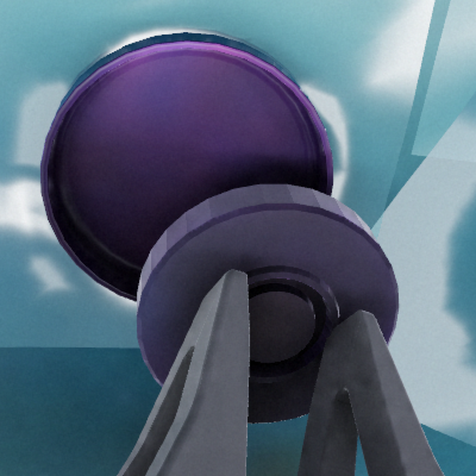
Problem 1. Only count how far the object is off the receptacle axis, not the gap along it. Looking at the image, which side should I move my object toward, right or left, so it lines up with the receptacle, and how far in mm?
Left, 10.9 mm
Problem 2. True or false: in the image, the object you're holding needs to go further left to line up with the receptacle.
True
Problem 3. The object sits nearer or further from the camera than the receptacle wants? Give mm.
Further, 25.3 mm.
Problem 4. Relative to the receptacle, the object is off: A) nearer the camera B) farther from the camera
B
